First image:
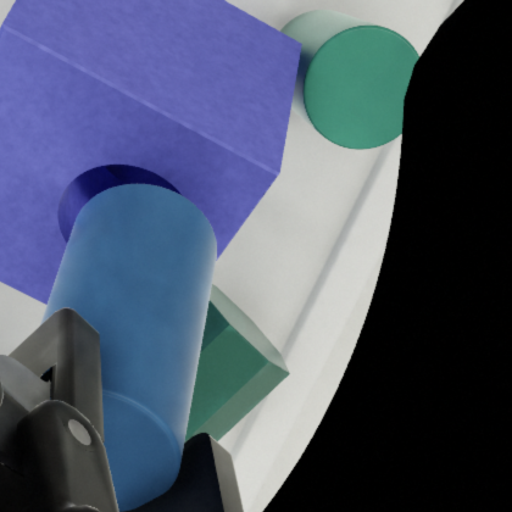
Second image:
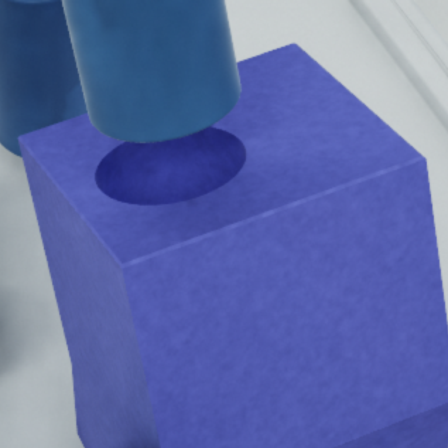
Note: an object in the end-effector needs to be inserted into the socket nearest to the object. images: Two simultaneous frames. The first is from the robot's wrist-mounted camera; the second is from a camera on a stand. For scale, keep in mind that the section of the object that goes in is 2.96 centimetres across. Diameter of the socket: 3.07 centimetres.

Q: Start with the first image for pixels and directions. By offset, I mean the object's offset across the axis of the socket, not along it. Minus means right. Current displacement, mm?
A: -5 mm
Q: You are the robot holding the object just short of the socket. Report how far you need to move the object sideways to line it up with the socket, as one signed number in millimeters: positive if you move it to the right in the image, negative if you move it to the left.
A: -5 mm
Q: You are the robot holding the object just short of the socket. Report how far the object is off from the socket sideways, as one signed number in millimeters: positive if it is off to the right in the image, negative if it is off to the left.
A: +5 mm
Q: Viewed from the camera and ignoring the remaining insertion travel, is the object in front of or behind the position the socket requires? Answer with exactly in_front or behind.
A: in_front
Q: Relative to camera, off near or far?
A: Near
